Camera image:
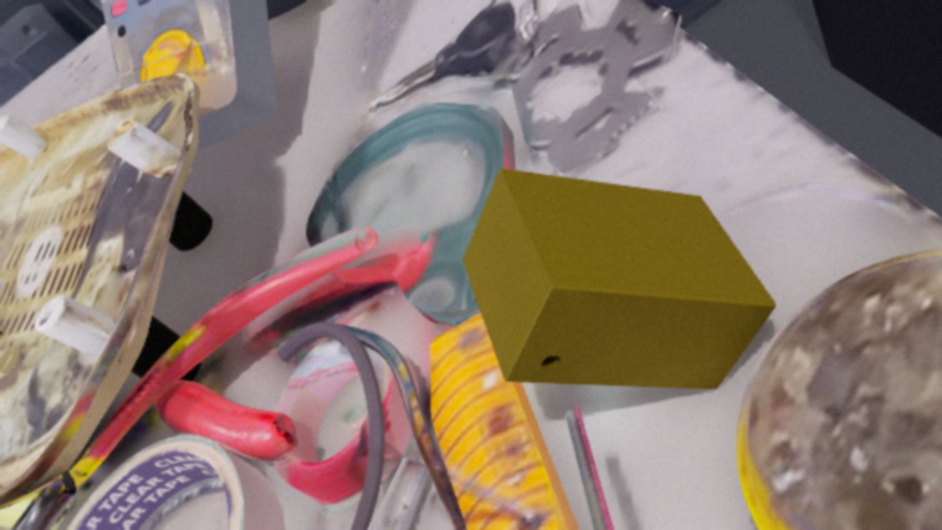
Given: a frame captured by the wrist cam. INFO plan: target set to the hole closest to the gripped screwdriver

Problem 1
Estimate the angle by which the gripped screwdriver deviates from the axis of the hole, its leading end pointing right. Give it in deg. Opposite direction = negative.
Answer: 3
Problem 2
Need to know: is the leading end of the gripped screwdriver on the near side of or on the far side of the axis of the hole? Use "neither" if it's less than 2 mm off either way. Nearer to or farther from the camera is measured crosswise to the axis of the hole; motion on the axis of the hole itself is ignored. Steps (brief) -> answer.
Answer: Leading end at [572, 412], hole at [551, 362]
Gap along the axis ≈ 22.6 mm
Pushed straight in, it lands at [544, 343]
Its miss has a component of 19.6 px to the near side
Scale that way ≈ 2.42 px/mm
Offset = 19.6 / 2.42 = 8.1 mm
Final answer: Near side
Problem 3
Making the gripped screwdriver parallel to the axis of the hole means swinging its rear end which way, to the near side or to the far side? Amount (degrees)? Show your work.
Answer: If it were straight, the gripped screwdriver would be seen about 56° from end-on
It's seen about 39° from end-on
Its rear end leans 56 - 39 = 17° to the near side, so its leading end points to the far side
Final answer: Far side, 17°
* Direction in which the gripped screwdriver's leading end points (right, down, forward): [-0.09, -0.47, 0.88]
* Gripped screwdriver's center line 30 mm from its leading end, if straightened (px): [617, 521]
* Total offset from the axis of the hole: 8.1 mm
